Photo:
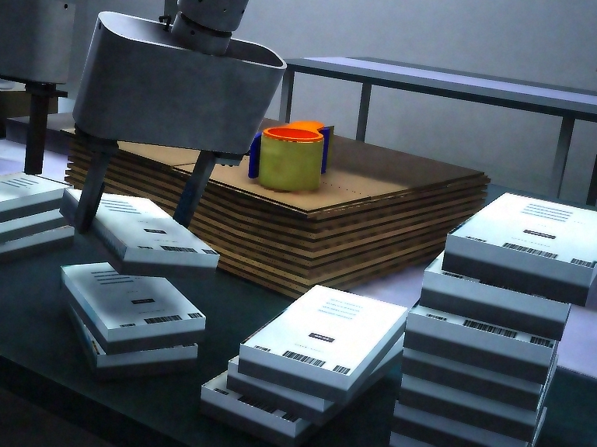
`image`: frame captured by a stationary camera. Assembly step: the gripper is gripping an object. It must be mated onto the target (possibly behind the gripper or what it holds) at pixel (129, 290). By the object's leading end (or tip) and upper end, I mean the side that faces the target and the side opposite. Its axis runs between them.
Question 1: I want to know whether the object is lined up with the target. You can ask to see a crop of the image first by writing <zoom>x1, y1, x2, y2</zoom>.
<zoom>0, 150, 280, 430</zoom>
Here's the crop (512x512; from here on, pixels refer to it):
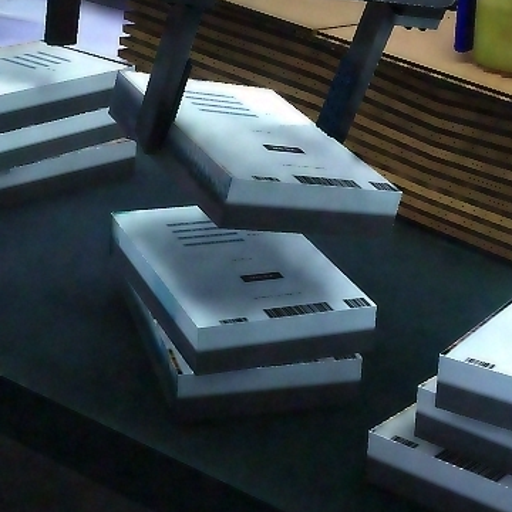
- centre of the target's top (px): [236, 256]
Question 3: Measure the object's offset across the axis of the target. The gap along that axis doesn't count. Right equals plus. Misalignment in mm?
1 mm
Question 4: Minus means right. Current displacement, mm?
-1 mm
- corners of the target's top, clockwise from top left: [109, 212], [267, 199], [378, 305], [197, 328]
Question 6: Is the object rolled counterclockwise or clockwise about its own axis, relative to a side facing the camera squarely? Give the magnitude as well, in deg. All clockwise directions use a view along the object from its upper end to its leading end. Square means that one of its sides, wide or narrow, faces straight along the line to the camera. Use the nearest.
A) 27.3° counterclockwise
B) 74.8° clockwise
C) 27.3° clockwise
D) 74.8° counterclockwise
A
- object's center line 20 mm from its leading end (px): [252, 136]
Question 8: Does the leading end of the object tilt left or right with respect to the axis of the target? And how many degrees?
left, 10.9°
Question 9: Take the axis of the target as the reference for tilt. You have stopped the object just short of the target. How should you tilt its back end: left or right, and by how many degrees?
Left, 10.9°
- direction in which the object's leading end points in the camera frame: [-0.28, 0.93, 0.22]
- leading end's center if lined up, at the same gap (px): [240, 171]
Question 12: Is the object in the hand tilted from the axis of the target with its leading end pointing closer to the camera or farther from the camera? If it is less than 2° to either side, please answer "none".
none
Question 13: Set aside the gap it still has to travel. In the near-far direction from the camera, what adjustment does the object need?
Move it farther from the camera.
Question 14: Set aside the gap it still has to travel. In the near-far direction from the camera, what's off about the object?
It's too near the camera.
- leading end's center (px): [242, 173]
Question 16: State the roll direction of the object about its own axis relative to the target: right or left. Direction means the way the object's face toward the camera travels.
right
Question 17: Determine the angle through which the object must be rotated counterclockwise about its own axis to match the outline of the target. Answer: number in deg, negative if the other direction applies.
-4.0
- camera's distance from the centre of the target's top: 75.2 cm
